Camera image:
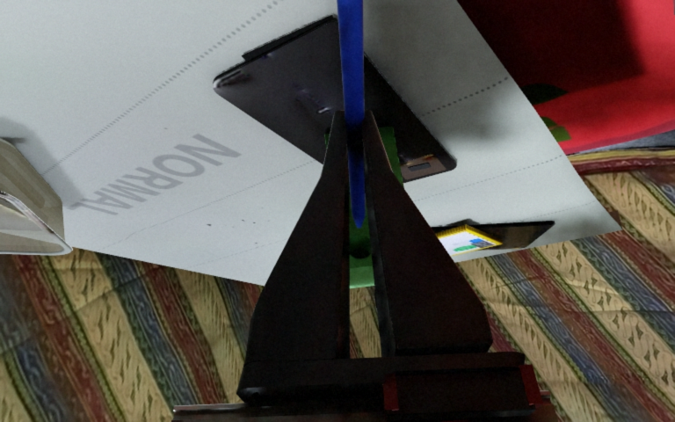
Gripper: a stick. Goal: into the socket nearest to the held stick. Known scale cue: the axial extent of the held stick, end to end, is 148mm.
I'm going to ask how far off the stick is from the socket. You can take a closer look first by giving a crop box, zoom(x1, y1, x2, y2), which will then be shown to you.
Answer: zoom(310, 190, 410, 290)
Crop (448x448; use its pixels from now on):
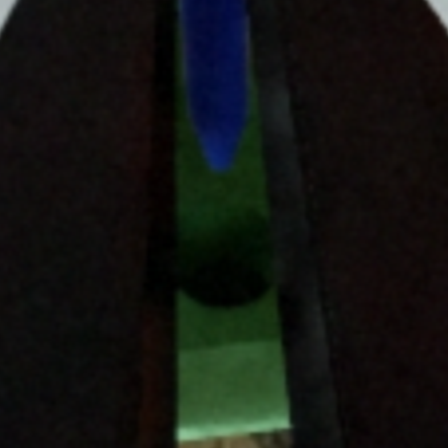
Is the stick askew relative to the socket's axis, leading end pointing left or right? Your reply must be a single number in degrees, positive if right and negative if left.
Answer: 1
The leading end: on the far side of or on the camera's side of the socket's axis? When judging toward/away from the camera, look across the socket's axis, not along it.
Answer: far side
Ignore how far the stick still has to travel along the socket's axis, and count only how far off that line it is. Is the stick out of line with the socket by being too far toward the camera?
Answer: No
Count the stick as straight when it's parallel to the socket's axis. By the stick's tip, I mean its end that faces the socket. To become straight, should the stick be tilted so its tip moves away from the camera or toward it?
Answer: It should be tilted so its tip moves away from the camera.
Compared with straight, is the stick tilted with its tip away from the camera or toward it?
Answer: It's tilted with its tip toward the camera.
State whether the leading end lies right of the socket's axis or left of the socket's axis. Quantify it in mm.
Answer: 0 mm
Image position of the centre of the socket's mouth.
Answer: (224, 254)
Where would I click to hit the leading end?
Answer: (220, 166)
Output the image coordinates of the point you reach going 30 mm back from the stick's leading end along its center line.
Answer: (214, 14)
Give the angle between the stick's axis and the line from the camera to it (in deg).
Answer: 27°
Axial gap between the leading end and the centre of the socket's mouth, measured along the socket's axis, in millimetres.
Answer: 4 mm
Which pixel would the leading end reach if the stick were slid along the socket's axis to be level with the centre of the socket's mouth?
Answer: (220, 177)
